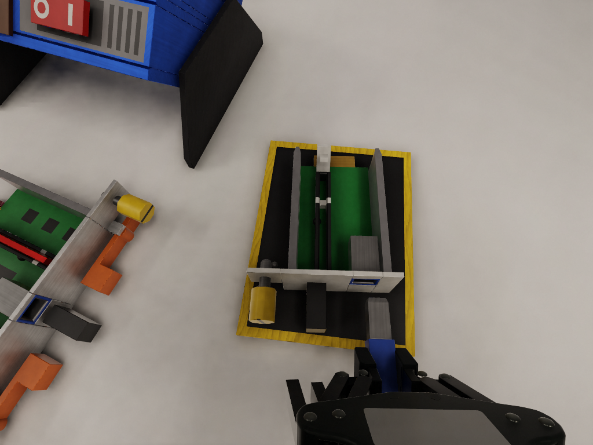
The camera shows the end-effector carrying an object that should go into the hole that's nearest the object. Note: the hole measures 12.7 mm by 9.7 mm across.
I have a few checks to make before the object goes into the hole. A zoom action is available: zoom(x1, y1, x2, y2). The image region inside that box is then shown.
zoom(310, 260, 440, 390)
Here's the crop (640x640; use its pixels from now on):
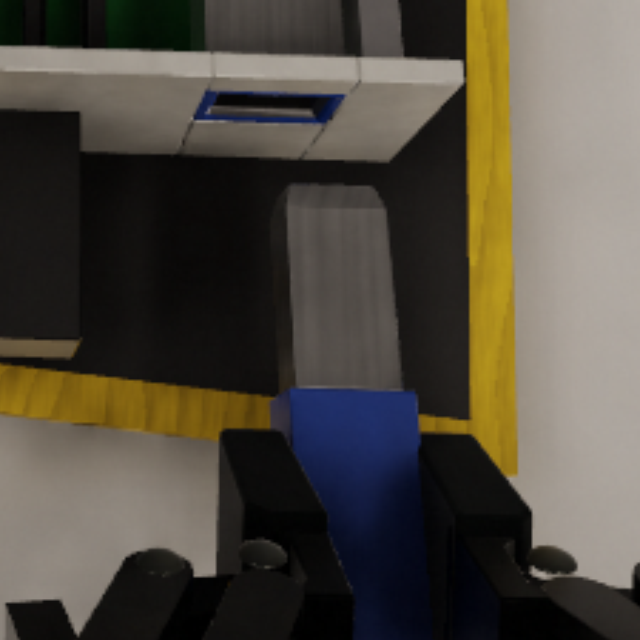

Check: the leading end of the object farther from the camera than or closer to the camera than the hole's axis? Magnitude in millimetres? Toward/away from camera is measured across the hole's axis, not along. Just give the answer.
closer, 3.3 mm

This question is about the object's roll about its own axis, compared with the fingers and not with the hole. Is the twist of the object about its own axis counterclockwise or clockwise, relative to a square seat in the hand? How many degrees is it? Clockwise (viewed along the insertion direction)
clockwise, 1°

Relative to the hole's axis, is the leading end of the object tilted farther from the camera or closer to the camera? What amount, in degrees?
0°

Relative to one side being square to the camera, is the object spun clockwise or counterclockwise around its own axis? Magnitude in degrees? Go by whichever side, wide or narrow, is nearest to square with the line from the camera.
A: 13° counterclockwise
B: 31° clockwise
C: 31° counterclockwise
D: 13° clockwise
D

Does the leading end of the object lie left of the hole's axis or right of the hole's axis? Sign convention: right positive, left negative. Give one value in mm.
6.2
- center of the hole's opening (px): x=268, y=108
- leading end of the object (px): x=325, y=191
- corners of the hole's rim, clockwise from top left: x=219, y=94, x=331, y=98, x=314, y=121, x=208, y=117
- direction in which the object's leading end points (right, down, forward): [0.03, -0.90, 0.44]
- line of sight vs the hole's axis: 75°
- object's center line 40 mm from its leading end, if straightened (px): x=348, y=560
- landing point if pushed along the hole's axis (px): x=319, y=99
